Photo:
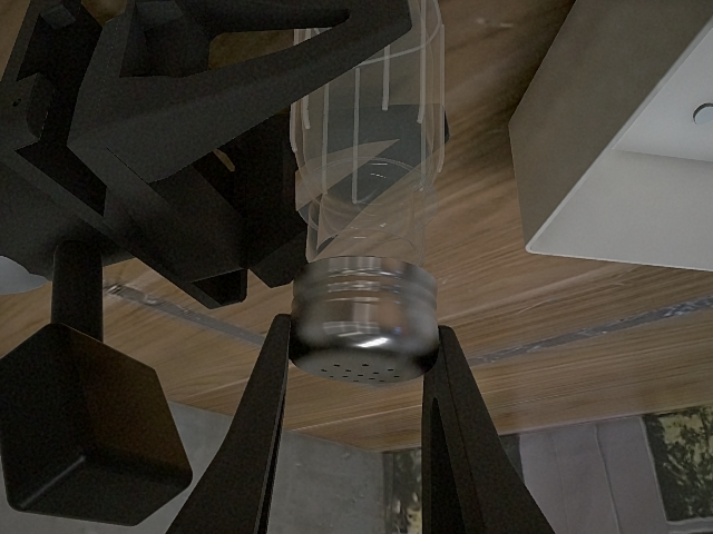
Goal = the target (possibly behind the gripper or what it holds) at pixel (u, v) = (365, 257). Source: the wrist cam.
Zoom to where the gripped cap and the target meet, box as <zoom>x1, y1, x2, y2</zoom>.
<zoom>200, 140, 480, 420</zoom>
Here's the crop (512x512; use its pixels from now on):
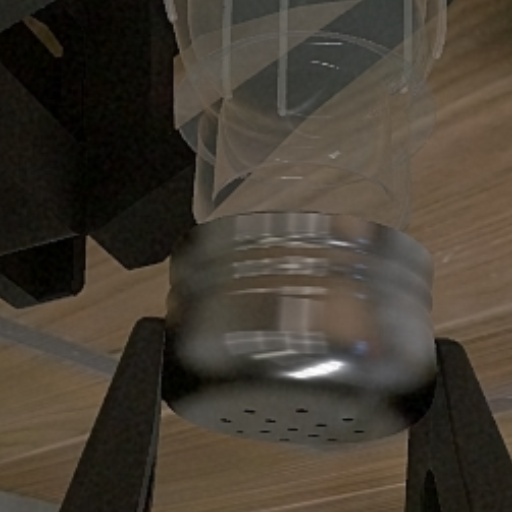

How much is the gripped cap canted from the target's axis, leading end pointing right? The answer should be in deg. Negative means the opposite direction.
1

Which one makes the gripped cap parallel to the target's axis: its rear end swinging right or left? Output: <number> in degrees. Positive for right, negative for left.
1

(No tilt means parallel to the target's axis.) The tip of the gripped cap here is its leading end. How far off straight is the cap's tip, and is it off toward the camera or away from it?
6°, toward the camera

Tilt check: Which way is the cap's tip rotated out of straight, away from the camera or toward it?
The tip is rotated 6° toward the camera.

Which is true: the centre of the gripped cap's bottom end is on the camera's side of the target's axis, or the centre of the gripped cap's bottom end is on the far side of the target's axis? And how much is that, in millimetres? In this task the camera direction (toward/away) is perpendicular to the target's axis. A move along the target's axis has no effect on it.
Camera's side, 5.5 mm

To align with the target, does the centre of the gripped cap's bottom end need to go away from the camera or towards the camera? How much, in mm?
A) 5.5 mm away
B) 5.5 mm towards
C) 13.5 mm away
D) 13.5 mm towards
A

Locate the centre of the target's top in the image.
(302, 214)

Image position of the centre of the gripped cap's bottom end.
(301, 263)

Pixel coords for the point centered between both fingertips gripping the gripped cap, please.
(296, 345)

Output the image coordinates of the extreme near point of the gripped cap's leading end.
(302, 209)

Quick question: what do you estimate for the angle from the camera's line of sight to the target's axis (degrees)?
60°

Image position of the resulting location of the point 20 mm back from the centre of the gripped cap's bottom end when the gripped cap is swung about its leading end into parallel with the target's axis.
(297, 414)

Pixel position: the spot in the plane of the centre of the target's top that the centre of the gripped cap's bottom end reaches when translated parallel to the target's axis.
(303, 193)
